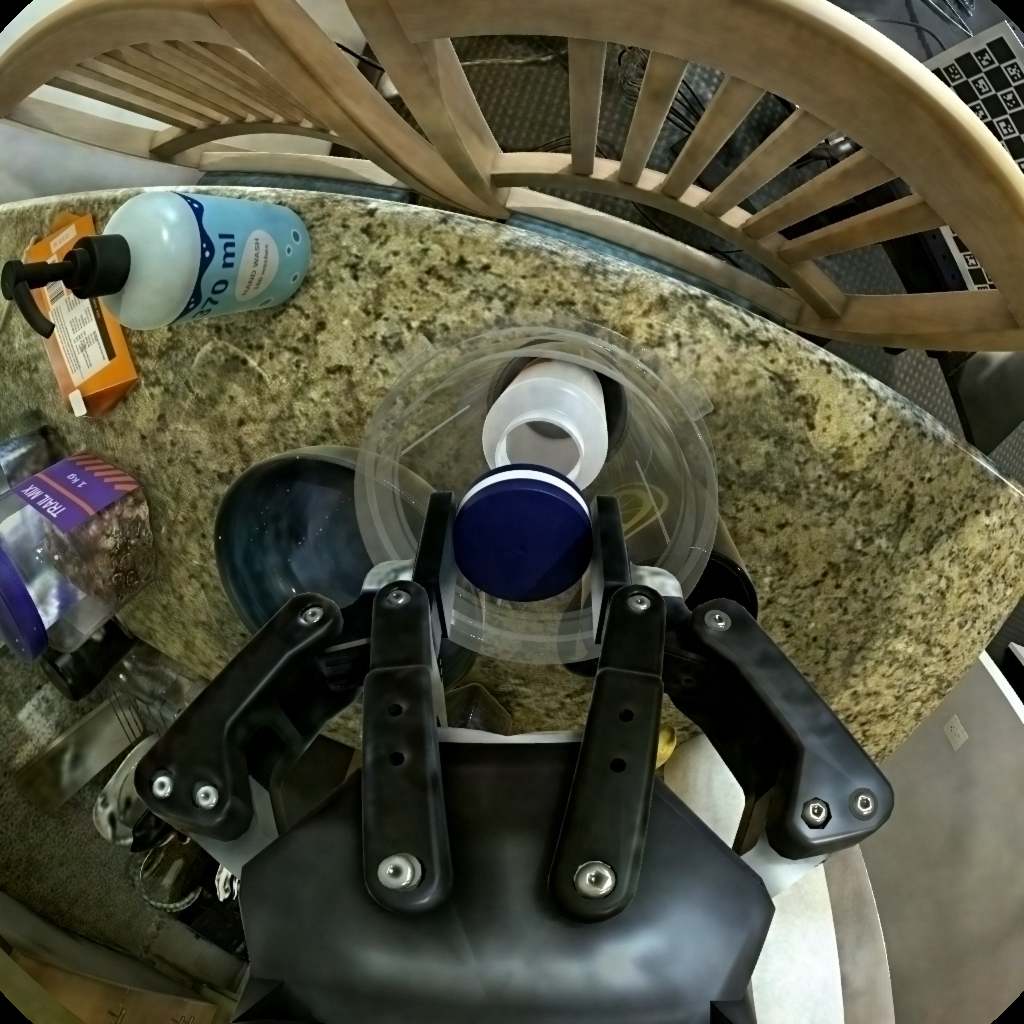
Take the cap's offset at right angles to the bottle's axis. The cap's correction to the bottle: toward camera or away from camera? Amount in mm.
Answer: Toward camera, 7.4 mm.

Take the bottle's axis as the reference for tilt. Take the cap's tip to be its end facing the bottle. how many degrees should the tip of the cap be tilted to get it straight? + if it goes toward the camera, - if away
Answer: -4.2°

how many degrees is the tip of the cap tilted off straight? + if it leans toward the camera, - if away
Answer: +4.2°

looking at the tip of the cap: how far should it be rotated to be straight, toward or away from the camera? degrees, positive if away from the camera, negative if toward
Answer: +4.2°

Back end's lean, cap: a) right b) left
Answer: a

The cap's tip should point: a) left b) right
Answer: b
